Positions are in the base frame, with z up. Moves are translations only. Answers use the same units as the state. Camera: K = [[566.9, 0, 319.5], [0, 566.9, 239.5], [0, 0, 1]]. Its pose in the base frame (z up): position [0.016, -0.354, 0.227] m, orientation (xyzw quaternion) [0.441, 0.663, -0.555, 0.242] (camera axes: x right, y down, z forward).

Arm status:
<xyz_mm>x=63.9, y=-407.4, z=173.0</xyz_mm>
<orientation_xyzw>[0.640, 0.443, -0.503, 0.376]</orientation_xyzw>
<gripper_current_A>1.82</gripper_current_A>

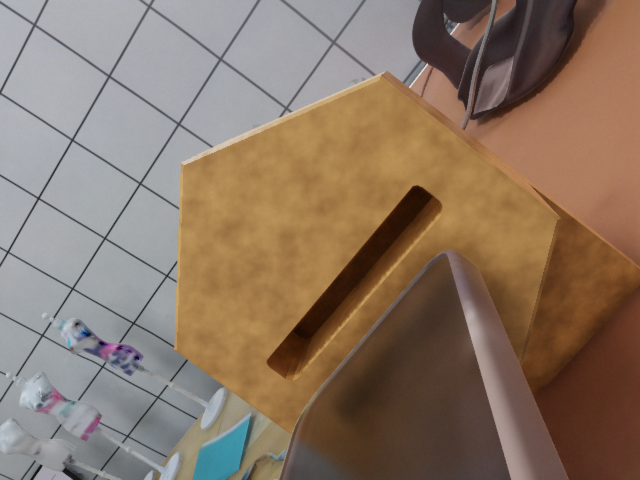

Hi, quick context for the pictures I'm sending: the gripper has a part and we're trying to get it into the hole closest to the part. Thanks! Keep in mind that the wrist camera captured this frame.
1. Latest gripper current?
1.82 A
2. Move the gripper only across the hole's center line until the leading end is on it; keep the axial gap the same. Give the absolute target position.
x=57.0, y=-407.6, z=190.3
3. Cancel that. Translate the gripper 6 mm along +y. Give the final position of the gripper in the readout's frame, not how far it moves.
x=63.9, y=-401.4, z=173.0
